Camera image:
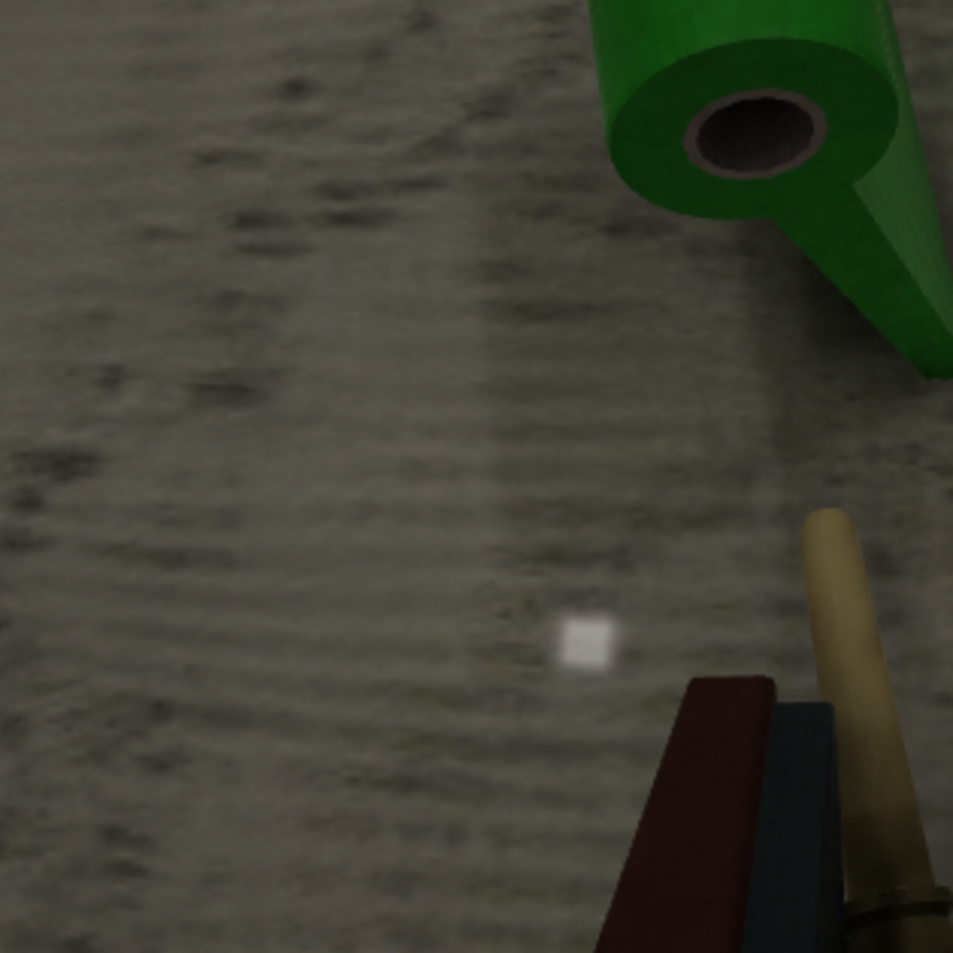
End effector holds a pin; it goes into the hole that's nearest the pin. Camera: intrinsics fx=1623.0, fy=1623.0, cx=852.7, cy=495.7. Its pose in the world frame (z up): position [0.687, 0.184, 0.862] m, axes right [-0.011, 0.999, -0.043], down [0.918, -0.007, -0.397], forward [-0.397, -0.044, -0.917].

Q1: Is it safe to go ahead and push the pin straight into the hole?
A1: Not yet. Move the pin 2.5 mm farther from the camera. Then slide it straight in.
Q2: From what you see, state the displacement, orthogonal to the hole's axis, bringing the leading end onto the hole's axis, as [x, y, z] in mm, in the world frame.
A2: [0.0, -0.1, -2.5]
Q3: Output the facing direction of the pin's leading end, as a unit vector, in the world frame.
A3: [-0.98, -0.18, -0.01]
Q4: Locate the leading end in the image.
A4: (824, 516)
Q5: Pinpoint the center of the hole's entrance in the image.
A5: (755, 135)
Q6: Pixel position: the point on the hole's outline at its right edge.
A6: (814, 125)
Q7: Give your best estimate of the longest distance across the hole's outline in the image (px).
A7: 117 px
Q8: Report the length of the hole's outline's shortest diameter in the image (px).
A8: 72 px
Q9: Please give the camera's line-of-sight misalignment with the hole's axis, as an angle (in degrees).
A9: 54°
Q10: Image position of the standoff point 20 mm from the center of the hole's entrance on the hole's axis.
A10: (800, 391)
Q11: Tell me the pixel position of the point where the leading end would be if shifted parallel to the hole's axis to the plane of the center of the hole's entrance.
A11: (752, 113)
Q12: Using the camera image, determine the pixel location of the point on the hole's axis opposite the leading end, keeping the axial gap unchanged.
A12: (825, 532)
